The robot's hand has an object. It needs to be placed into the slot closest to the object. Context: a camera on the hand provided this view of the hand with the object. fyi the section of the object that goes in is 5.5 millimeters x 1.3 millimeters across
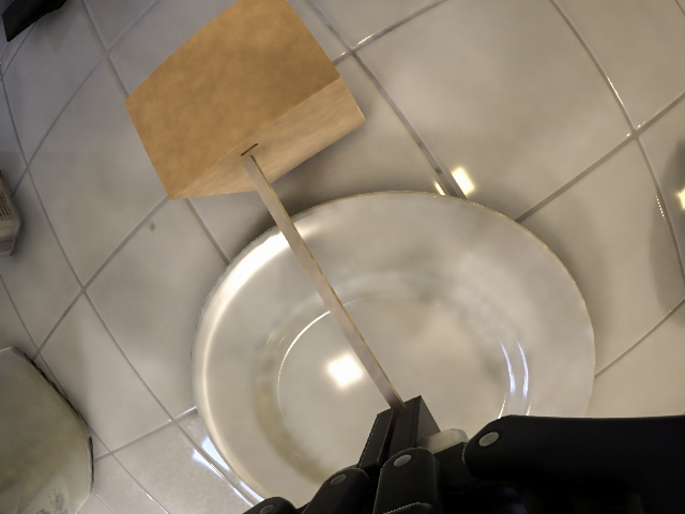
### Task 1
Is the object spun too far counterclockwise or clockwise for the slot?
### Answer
Counterclockwise

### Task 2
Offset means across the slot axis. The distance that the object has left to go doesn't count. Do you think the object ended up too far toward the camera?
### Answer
No

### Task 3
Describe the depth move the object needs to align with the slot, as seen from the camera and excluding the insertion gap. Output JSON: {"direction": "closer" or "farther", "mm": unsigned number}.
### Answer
{"direction": "closer", "mm": 5.2}

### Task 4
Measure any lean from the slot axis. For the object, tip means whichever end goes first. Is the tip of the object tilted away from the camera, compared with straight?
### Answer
Yes

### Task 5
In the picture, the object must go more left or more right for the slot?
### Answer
More right

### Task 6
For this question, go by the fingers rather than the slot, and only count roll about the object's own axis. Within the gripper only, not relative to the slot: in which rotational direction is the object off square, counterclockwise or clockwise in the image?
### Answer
Counterclockwise
